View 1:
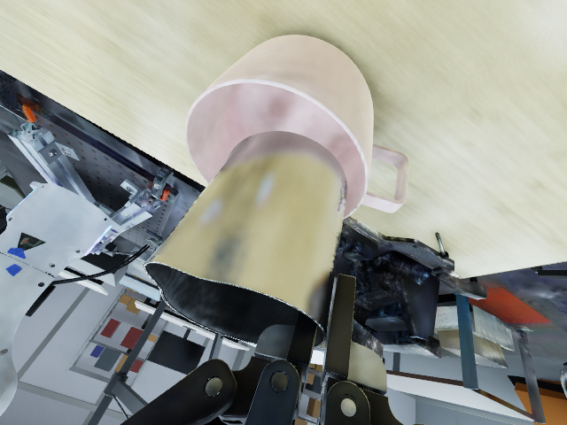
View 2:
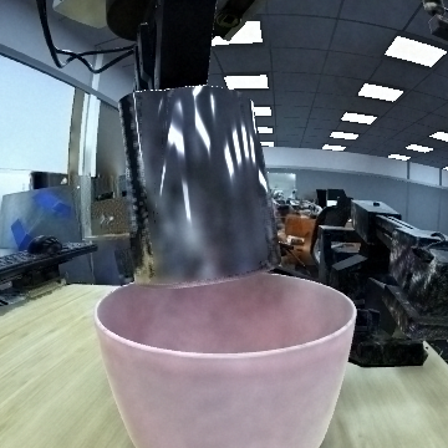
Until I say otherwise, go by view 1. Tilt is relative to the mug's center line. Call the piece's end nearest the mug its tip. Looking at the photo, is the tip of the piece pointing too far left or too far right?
It's pointing too far left.
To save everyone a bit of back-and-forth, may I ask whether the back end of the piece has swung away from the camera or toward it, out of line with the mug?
Toward
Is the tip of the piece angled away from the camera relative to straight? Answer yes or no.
yes
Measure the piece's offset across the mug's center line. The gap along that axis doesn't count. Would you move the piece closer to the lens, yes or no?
No
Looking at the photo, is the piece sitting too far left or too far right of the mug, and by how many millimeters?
Too far right, 11.0 mm
